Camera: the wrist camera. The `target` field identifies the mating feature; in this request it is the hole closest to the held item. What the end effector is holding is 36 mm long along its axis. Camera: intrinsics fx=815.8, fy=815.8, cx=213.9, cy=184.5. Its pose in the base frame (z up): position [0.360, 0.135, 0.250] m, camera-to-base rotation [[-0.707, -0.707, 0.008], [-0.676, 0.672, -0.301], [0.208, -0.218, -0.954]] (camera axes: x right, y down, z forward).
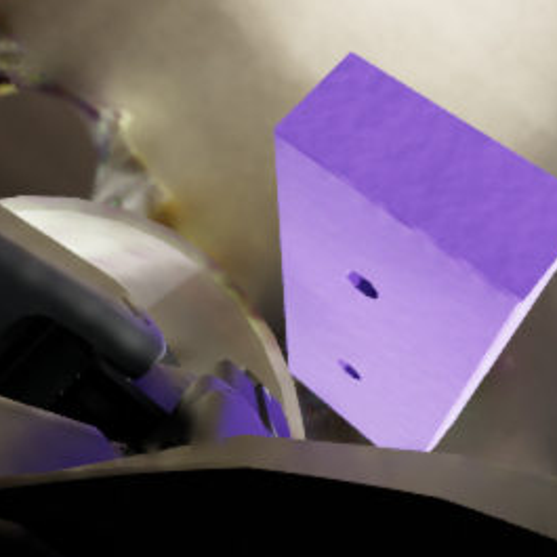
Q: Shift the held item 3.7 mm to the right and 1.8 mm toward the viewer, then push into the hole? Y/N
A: No. Swing the held item's tail end 8° toward the viewer, pivoting on its leading end. Then make that move, and slide it straight in.
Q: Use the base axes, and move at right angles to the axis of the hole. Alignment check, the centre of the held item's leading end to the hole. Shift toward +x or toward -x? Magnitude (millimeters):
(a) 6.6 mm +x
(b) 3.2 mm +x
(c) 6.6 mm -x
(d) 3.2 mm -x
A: d
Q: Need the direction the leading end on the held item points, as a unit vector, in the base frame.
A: [0.01, -0.99, 0.14]
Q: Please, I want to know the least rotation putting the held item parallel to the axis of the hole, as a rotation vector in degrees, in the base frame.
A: [8, 0, -1]
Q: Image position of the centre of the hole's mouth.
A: [362, 284]
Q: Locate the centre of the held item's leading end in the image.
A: [254, 376]
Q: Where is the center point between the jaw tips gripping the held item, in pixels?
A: [211, 423]
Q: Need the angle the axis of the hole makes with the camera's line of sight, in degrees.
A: 71°
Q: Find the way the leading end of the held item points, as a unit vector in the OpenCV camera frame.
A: [0.69, -0.70, 0.16]
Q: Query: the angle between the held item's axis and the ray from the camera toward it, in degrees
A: 88°
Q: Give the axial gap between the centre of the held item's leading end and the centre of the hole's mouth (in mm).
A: 26.5 mm
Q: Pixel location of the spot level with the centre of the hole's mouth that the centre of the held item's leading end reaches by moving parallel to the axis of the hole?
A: [345, 274]
